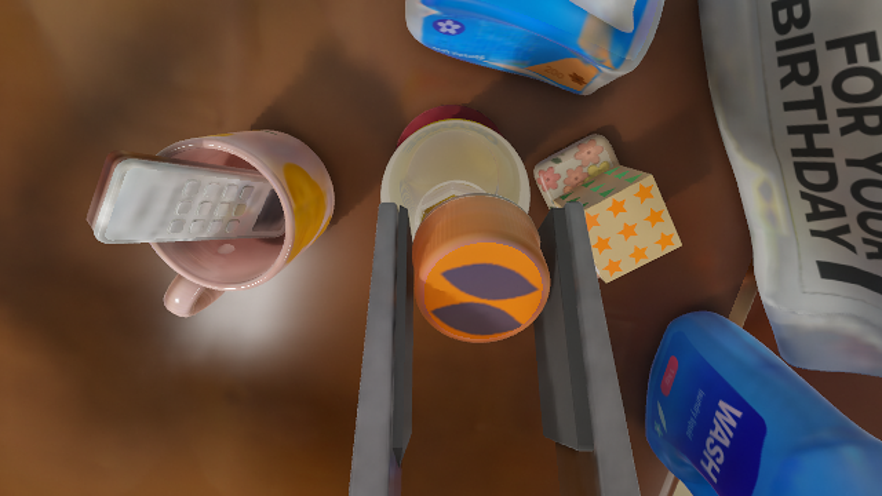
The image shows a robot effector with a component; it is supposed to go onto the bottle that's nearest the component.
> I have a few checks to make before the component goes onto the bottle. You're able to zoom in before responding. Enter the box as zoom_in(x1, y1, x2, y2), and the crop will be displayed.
zoom_in(390, 170, 610, 390)
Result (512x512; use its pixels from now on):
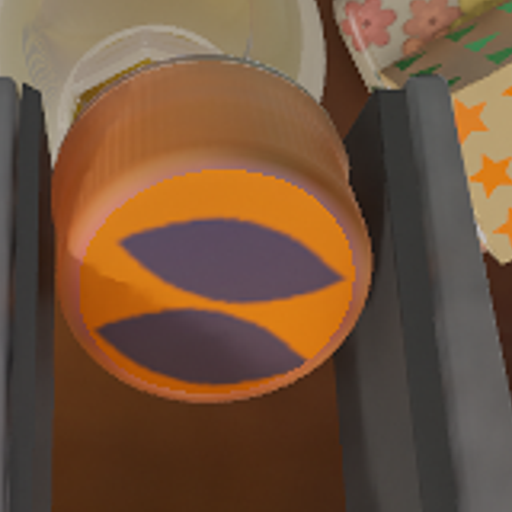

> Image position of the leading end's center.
(198, 188)

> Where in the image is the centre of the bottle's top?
(156, 152)

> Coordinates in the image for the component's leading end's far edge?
(211, 303)

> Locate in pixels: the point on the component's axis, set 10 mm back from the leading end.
(206, 234)

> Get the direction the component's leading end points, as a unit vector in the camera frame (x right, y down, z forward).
[-0.01, -0.50, 0.87]

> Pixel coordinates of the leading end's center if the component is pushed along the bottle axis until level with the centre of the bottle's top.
(190, 148)

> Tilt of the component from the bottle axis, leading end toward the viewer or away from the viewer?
Toward

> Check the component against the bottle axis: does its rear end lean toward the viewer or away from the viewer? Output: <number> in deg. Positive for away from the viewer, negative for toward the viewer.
12
